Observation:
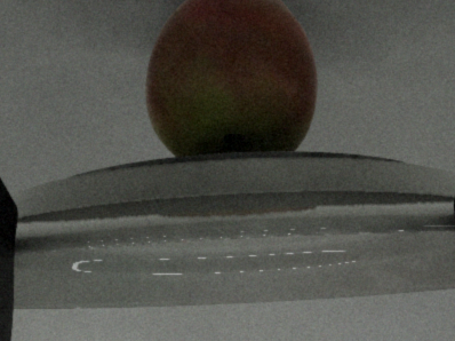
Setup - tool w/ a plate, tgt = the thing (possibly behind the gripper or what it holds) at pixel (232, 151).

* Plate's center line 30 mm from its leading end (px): [239, 283]
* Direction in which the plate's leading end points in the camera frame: [-0.05, -1.00, 0.09]
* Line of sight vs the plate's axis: 80°
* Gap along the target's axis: 26 mm
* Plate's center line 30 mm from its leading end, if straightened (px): [238, 276]
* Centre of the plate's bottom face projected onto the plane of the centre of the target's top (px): [232, 140]

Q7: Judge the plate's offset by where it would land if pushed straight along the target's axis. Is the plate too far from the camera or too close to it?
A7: Too close to the camera, by 7 mm.

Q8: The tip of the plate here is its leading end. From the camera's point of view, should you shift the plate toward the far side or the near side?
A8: The far side

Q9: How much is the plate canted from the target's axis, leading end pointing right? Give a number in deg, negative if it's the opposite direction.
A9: 0

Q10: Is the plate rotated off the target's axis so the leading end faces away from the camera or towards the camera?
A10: Towards

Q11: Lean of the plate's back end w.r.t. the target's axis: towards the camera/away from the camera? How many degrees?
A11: Away, 20°
